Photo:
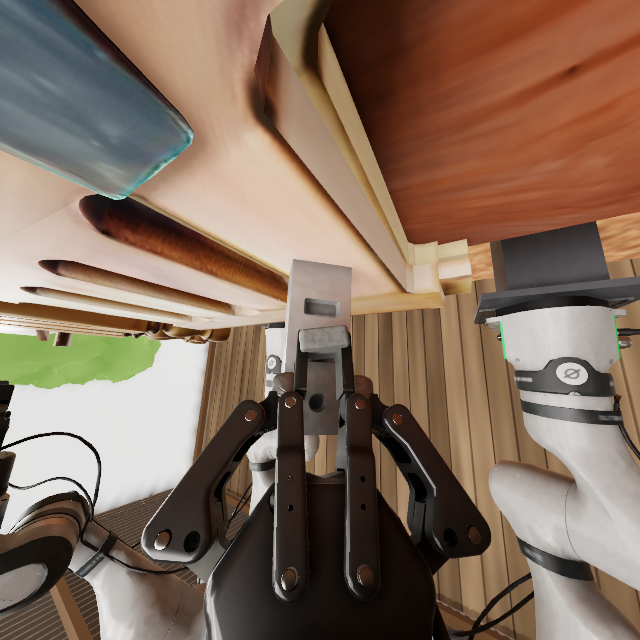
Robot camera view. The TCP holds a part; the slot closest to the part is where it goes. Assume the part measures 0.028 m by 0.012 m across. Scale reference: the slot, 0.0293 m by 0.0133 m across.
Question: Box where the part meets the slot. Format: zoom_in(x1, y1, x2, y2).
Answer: zoom_in(270, 300, 370, 400)
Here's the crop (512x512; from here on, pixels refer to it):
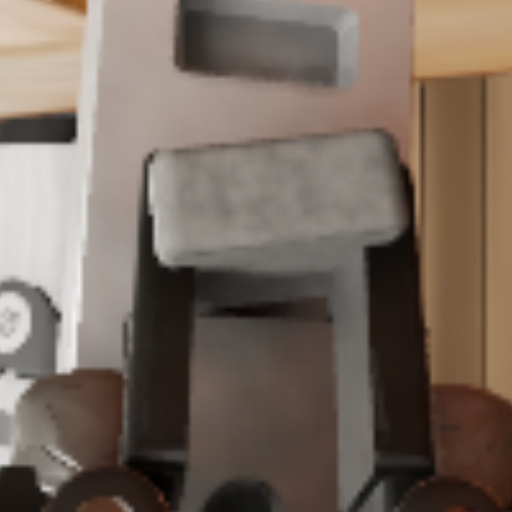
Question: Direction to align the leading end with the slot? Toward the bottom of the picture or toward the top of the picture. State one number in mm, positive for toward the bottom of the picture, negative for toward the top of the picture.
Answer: 1
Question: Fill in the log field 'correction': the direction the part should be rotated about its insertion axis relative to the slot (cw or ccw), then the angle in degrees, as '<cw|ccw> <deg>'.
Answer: cw 9
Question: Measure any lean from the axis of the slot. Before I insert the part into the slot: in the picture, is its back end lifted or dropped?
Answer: Lifted
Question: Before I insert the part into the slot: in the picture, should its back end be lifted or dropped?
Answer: Dropped
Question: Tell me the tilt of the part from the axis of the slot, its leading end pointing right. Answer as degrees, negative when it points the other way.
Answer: 7
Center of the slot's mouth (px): (256, 272)
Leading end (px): (249, 264)
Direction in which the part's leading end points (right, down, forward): [-0.09, 0.34, 0.94]
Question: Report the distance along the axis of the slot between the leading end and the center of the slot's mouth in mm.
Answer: Can't tell exactly when looking along the axis: roughly 0 to 14 mm. A look from the side would settle it.
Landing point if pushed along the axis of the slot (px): (239, 267)
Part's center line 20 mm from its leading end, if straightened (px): (283, 256)
